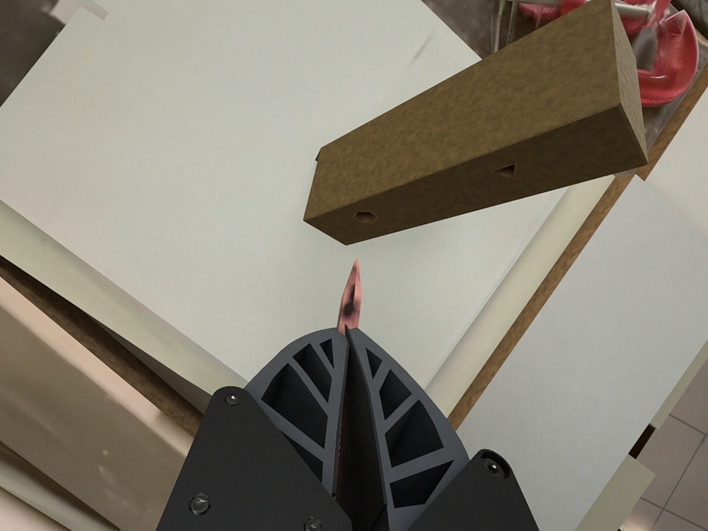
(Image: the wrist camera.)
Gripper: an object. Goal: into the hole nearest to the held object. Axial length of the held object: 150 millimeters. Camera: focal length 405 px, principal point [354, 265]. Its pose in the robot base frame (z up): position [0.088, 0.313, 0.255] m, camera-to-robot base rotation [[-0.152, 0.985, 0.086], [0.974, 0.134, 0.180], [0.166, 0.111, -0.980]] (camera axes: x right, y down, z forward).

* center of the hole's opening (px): [365, 217]
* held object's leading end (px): [357, 257]
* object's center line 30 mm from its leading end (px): [348, 321]
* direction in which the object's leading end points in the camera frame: [0.11, -0.72, 0.69]
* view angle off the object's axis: 45°
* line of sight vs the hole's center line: 61°
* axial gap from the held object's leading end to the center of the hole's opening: 18.7 mm
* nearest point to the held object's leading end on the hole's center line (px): [357, 259]
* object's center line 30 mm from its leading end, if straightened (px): [342, 334]
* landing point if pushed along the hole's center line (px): [365, 214]

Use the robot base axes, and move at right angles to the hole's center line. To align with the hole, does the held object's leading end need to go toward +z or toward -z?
-z

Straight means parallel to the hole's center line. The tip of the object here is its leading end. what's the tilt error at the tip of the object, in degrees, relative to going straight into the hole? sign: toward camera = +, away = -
-22°

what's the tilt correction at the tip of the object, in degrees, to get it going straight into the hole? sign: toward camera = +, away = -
+22°

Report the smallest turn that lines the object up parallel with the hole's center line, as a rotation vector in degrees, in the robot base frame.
[1, 22, 3]

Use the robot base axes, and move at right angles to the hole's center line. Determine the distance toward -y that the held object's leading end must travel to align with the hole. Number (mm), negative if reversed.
-0.7

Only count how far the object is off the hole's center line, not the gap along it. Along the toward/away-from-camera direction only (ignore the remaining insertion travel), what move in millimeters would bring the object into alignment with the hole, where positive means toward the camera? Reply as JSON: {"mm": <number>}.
{"mm": -2.1}

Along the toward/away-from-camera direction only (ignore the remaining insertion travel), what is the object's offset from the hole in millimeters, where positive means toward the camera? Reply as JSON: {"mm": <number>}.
{"mm": 2.1}
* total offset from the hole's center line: 2.2 mm
